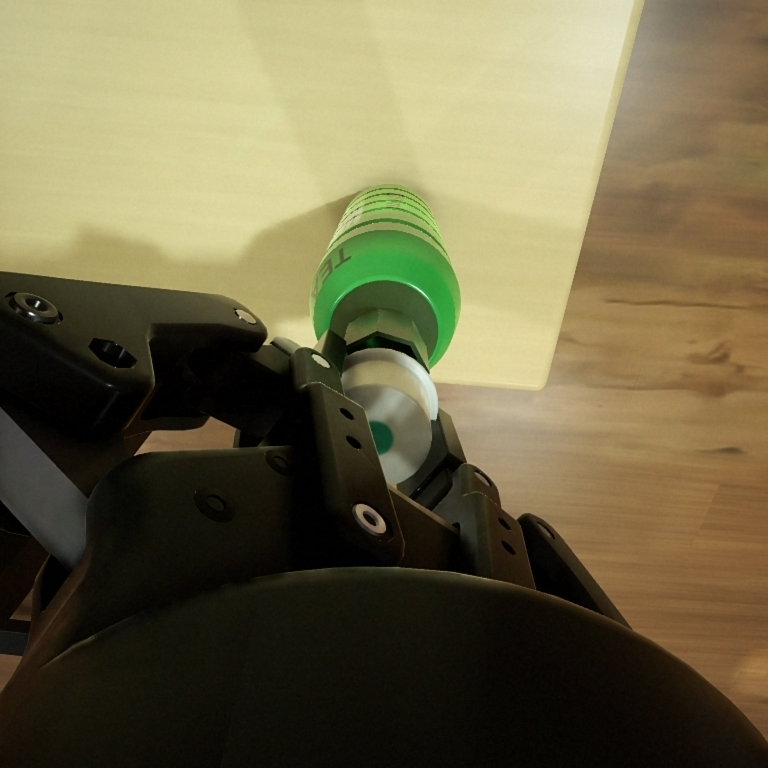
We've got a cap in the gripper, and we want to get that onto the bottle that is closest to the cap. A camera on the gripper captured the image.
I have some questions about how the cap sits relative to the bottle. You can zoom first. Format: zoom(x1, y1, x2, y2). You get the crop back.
zoom(310, 290, 550, 530)
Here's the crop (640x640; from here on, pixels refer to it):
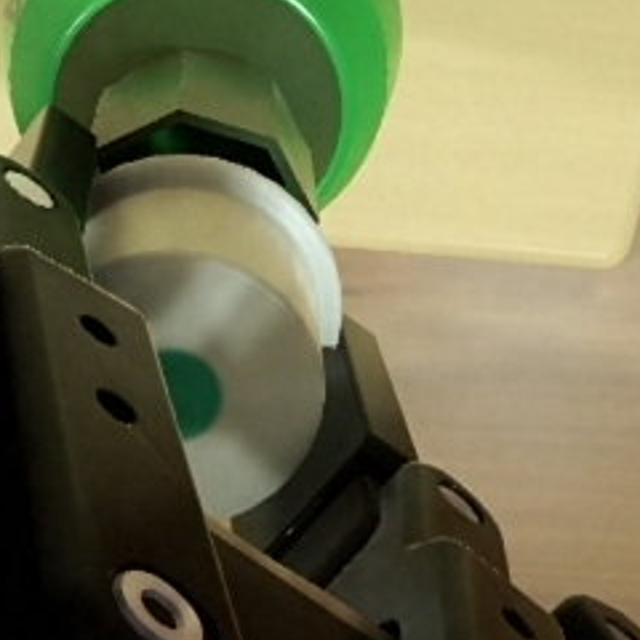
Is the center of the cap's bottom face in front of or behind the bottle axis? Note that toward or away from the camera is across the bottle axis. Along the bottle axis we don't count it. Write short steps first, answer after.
Leading end at (182, 306), bottle at (190, 229)
Gap along the axis ≈ 4.9 mm
Pushed straight on, it lands at (183, 285)
Its miss has a component of 55.7 px away from the viewer
Scale that way ≈ 7.68 px/mm
Offset = 55.7 / 7.68 = 7.3 mm
Answer: behind
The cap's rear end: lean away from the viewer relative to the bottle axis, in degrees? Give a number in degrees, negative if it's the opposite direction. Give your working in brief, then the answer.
If it were straight, the cap would be seen about 30° from end-on
It's seen about 22° from end-on
Its rear end leans 30 - 22 = 8° toward the viewer, so its leading end points away from the viewer
Answer: -8
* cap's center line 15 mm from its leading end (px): (175, 360)
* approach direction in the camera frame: [0.02, -0.46, 0.89]
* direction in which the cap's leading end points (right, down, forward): [0.04, -0.34, 0.94]
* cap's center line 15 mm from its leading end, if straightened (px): (177, 377)
